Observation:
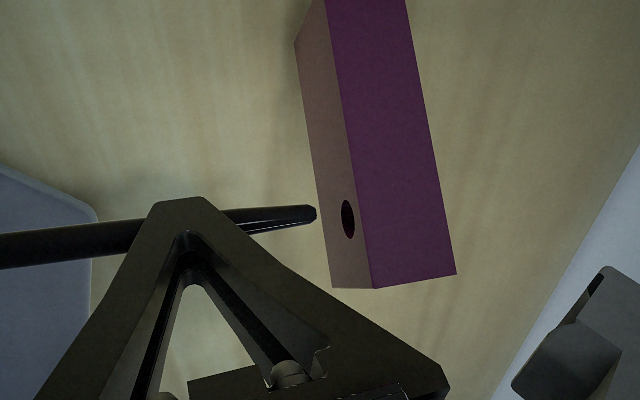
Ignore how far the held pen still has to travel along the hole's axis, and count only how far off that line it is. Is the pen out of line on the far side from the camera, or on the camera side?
On the camera side, 4 mm.

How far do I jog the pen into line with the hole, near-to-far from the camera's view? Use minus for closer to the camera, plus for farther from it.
+4 mm

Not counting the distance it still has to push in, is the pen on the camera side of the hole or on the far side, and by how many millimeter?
On the camera side, 4 mm.

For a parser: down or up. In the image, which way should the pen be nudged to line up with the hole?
down

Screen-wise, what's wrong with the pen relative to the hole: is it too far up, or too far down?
It's too far up on the screen.

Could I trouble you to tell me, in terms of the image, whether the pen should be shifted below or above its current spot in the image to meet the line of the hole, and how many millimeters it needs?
Below, 3 mm
